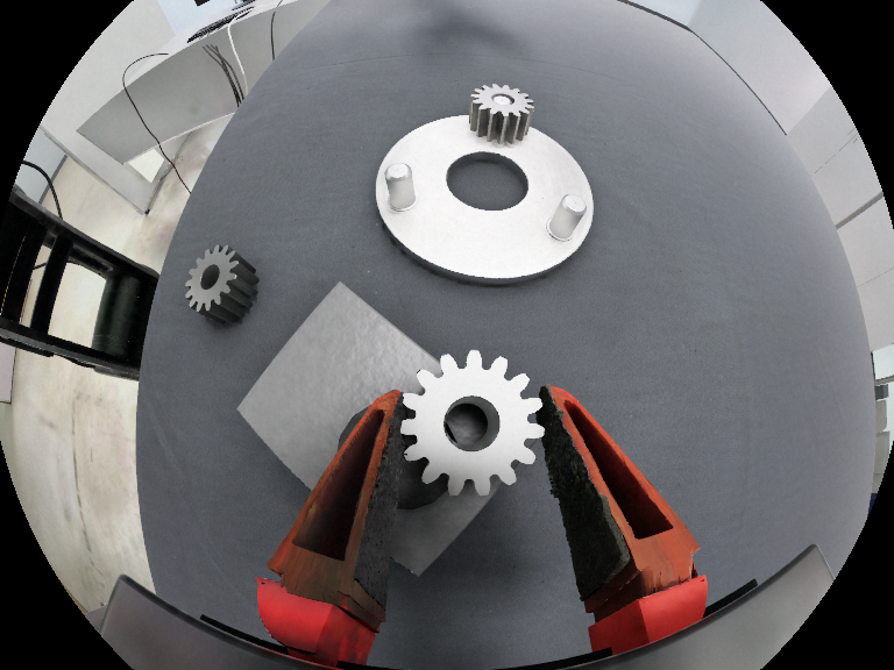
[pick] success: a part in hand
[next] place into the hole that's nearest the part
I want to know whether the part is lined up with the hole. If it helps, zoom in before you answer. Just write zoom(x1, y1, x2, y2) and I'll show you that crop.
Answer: zoom(240, 110, 660, 530)
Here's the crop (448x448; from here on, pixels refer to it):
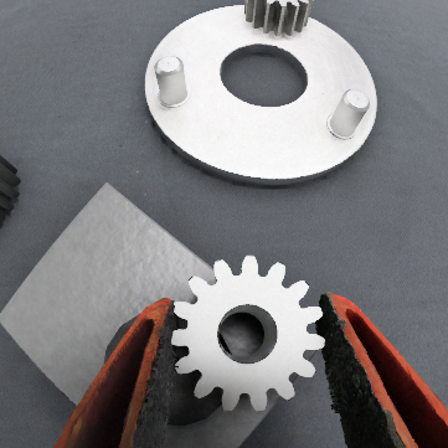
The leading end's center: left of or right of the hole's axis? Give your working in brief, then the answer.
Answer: Leading end at (241, 334), hole at (167, 375)
Gap along the axis ≈ 1.8 mm
Pushed straight in, it lands at (241, 334)
Its miss has a component of 74.4 px right
Scale that way ≈ 2.97 px/mm
Offset = 74.4 / 2.97 = 25.1 mm
Answer: Right
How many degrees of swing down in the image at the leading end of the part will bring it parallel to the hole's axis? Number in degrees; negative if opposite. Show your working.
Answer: Leading end at (241, 334)
20 mm back along its center line: (246, 334)
If it were straight, that would be at (246, 336)
The difference has a component of 2.4 px up in the image
At about 3.6 px/mm, that's 2.4 / 3.6 = 0.7 mm
Its back end leans asin(0.7 / 20) = 2° that way, so its leading end points down in the image
Answer: -2
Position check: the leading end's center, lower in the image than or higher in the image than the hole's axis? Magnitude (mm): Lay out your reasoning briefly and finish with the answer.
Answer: Leading end at (241, 334), hole at (167, 375)
Gap along the axis ≈ 1.8 mm
Pushed straight in, it lands at (241, 334)
Its miss has a component of 41.6 px up in the image
Scale that way ≈ 2.9 px/mm
Offset = 41.6 / 2.9 = 14.3 mm
Answer: Higher, 14.3 mm
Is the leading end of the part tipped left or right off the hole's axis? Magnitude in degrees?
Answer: 0°
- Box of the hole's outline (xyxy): [103, 308, 235, 437]
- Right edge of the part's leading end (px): (304, 332)
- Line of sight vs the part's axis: 4°
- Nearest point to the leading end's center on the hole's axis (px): (166, 375)
